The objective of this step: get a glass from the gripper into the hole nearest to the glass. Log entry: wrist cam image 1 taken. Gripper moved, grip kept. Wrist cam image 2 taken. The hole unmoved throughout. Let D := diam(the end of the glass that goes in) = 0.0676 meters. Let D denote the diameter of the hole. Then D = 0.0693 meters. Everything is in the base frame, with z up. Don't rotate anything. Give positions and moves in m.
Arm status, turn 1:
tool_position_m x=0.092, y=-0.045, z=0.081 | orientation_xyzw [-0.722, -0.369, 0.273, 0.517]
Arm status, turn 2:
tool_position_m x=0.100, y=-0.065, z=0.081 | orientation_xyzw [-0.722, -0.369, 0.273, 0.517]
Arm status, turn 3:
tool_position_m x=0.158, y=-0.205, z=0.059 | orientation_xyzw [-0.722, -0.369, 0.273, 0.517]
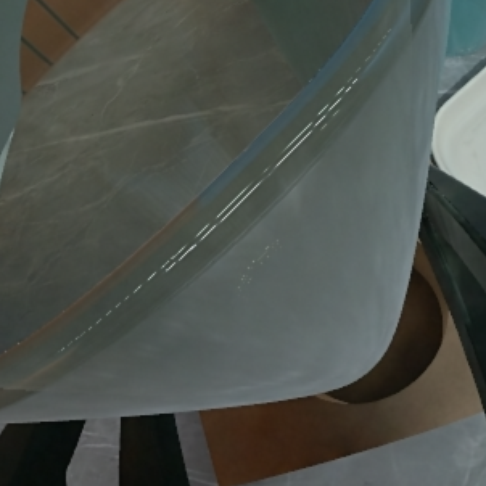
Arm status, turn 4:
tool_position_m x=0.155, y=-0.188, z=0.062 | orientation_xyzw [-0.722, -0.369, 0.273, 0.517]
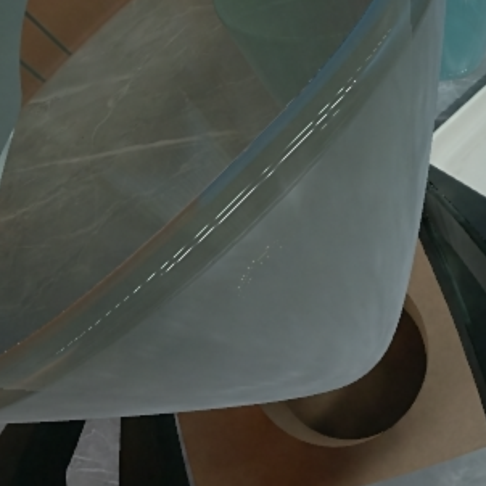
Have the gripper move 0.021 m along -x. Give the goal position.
x=0.134, y=-0.188, z=0.062
